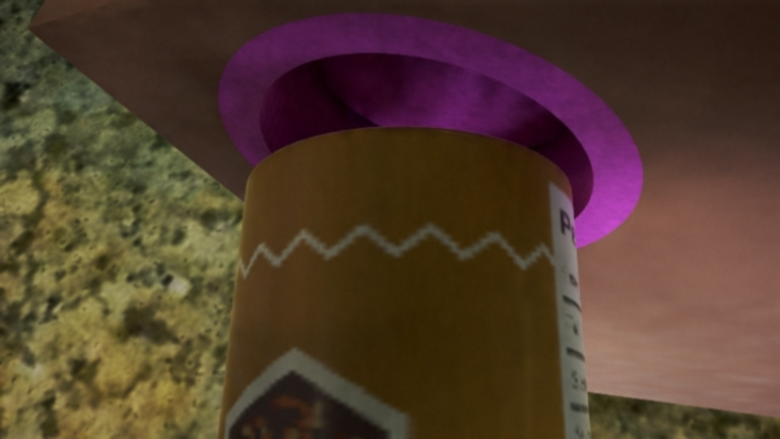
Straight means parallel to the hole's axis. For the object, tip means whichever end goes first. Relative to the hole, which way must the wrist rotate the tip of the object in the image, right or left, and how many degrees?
Right, 13 degrees
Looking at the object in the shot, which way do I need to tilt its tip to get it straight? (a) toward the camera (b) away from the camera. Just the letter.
b
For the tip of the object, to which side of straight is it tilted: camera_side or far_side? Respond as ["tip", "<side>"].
["tip", "camera_side"]
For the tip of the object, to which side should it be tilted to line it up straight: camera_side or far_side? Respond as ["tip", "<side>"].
["tip", "far_side"]
